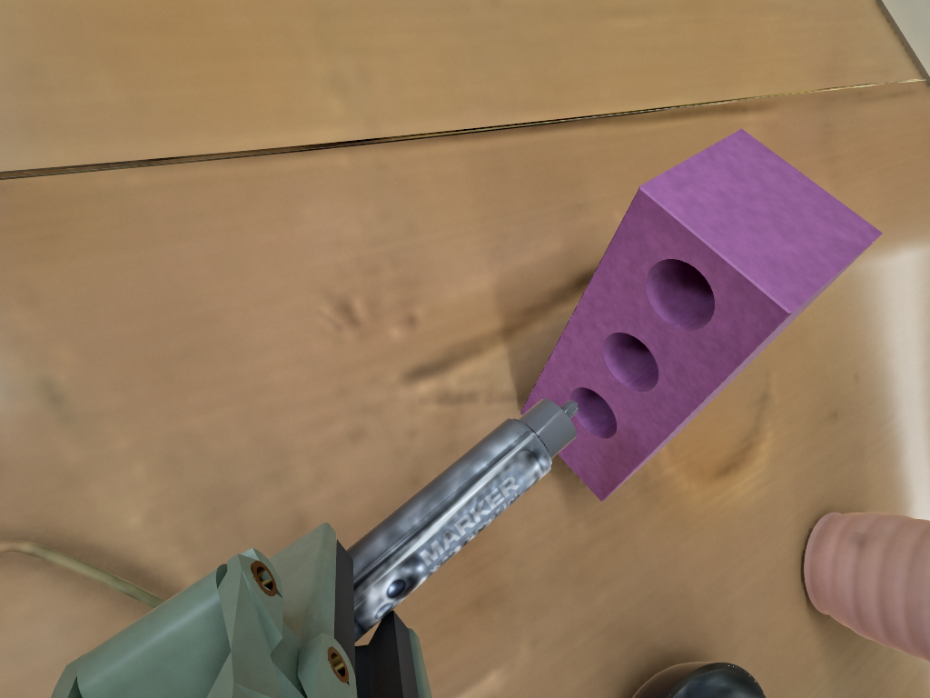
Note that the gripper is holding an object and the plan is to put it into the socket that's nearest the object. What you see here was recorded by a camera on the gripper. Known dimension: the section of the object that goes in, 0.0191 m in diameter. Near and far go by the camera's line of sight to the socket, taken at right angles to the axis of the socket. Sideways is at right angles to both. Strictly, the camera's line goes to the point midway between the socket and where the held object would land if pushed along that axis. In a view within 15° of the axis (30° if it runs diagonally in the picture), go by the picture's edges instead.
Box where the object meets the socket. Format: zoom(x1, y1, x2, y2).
zoom(370, 190, 780, 600)
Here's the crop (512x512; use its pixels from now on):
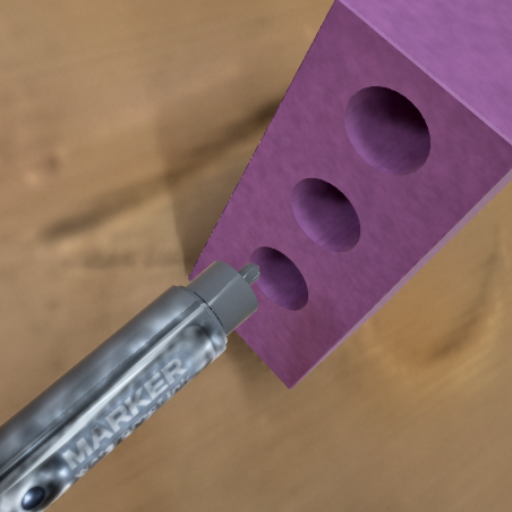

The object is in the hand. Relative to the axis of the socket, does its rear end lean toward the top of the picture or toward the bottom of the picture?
down

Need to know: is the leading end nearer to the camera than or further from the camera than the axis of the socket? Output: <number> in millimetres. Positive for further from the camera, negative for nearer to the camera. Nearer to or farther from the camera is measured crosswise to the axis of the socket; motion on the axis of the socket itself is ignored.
-0.2

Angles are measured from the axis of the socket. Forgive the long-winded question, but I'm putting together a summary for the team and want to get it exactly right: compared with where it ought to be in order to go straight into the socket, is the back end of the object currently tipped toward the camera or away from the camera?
Away

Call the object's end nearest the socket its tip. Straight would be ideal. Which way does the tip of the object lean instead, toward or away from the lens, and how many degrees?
Toward the lens, 12°

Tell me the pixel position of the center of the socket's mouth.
(324, 215)

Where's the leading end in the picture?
(257, 266)

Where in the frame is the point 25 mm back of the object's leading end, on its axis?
(179, 333)

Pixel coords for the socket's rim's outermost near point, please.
(347, 198)

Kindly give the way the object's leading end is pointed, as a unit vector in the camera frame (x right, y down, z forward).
[0.76, -0.58, 0.29]

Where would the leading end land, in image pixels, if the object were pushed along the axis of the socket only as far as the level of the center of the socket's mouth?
(324, 215)

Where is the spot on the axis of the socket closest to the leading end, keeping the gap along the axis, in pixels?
(257, 266)
